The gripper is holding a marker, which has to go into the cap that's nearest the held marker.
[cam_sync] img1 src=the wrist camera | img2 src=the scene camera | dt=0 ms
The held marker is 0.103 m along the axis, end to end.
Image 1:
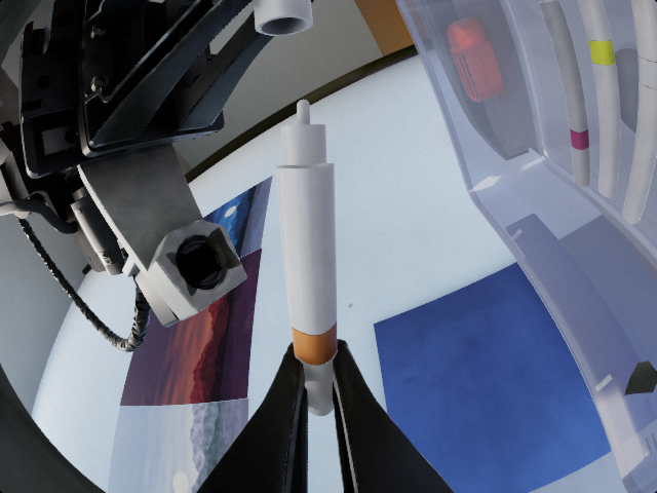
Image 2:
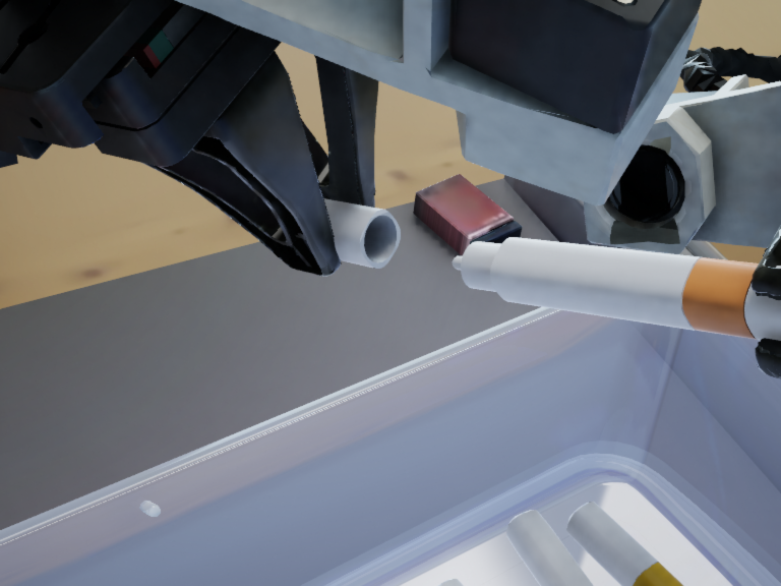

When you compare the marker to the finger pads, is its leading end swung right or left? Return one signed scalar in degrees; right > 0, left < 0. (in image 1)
0
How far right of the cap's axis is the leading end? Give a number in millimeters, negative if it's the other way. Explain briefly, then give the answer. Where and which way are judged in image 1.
Leading end at [303, 99], cap at [284, 26]
Gap along the axis ≈ 20.0 mm
Pushed straight in, it lands at [295, 22]
Its miss has a component of 11.4 px right
Scale that way ≈ 4.25 px/mm
Offset = 11.4 / 4.25 = 2.7 mm
Final answer: 2.7
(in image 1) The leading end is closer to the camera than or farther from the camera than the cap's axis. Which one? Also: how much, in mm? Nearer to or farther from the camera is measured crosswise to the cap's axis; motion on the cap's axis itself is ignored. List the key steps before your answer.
Image 1: leading end at [303, 99], cap at [284, 26]
Image 2: leading end at [453, 262], cap at [380, 239]
Let g be the gap along the axis, d the offset away from image 1's camera, and s the offset to the right in image 1
s ≈ 2.7 mm
In image 1 it looks 17.7 mm out along the axis: 0.92 g + 0.39 d - 0.01 s = 17.7
In image 2 it looks 16.8 mm out along the axis: 0.75 g - 0.61 d + 0.26 s = 16.8
Solving: g = 20.0 mm, d = -1.8 mm
Final answer: 1.8 mm closer
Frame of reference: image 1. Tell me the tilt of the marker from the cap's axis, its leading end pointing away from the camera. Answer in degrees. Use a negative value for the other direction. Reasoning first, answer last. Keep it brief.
Leading end at [303, 99]
50 mm back along its center line: [312, 291]
If it were straight, that would be at [324, 291]
The difference has a component of 0.8 px farther from the camera
At about 1.86 px/mm, that's 0.8 / 1.86 = 0.4 mm
Its rear end leans asin(0.4 / 50) = 0° that way
Final answer: 0
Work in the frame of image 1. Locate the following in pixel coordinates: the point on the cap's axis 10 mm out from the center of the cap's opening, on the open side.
[287, 62]
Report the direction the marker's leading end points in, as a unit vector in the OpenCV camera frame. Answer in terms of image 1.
[-0.03, -0.92, -0.38]
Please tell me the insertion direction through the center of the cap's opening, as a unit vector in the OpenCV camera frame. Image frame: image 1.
[-0.09, -0.92, -0.38]
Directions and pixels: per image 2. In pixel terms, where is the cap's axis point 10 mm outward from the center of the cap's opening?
[413, 245]
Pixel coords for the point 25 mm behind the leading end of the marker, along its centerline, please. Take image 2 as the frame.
[546, 274]
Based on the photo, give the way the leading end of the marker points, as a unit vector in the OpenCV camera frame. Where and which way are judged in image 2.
[-0.73, -0.12, 0.67]
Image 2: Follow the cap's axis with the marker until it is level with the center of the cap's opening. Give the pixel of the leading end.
[386, 248]
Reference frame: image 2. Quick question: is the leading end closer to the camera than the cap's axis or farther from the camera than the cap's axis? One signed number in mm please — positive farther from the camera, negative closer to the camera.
2.7
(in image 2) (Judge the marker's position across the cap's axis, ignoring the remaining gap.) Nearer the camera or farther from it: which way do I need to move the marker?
Nearer the camera.
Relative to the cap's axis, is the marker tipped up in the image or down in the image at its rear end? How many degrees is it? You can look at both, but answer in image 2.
3° up
